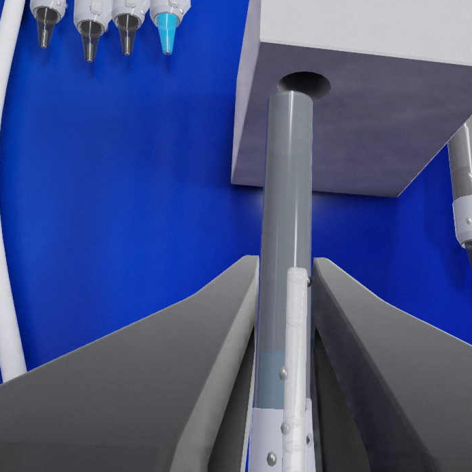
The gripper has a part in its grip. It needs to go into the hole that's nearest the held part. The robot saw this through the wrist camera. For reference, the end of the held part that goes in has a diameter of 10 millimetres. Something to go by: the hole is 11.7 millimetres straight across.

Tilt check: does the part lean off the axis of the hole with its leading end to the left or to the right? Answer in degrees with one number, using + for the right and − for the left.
1

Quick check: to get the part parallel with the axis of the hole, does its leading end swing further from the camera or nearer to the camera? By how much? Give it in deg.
Further, 4 degrees
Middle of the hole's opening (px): (304, 87)
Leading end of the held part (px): (289, 101)
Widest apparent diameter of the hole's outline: 53 px
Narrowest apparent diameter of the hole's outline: 30 px
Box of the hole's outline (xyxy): [277, 71, 330, 101]
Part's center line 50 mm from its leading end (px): (284, 334)
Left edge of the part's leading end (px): (267, 101)
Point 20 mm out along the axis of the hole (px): (303, 169)
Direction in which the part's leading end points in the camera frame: [0.03, -0.95, 0.31]
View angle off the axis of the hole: 57 degrees
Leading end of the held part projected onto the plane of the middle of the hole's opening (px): (290, 88)
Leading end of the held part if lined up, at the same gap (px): (304, 100)
